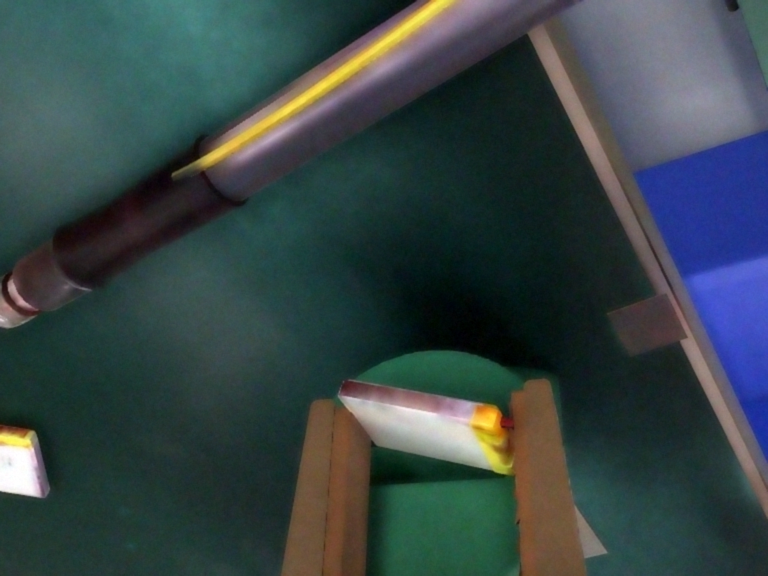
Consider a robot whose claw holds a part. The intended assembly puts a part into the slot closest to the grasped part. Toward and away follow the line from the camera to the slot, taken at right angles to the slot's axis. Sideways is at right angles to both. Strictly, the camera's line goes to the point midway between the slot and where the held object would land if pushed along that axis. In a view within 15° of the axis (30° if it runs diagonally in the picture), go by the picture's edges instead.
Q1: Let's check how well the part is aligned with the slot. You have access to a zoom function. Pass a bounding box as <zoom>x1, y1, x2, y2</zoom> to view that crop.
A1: <zoom>230, 210, 590, 570</zoom>
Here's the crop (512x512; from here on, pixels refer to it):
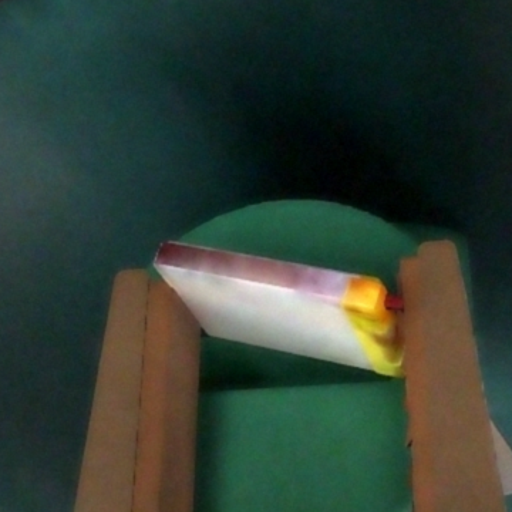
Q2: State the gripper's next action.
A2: Roll the part 17.2 degrees counterclockwise, as seen from its back end. Shift the part 4.3 mm left. Then guide it straight in.
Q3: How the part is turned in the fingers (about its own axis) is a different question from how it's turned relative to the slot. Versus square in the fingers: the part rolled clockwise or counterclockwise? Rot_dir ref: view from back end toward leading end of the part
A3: clockwise
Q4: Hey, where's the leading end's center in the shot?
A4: [306, 344]
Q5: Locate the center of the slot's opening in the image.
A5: [276, 359]
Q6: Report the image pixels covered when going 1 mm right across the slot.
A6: 7.9
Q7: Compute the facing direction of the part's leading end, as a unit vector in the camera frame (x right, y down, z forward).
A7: [0.26, 0.59, 0.76]
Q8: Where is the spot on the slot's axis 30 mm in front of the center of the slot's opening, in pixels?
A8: [218, 241]
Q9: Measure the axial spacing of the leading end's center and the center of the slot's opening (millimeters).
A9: 0.5
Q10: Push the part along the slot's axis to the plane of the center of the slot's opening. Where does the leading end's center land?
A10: [307, 346]
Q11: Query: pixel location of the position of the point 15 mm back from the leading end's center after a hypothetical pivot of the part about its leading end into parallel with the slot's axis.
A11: [282, 289]
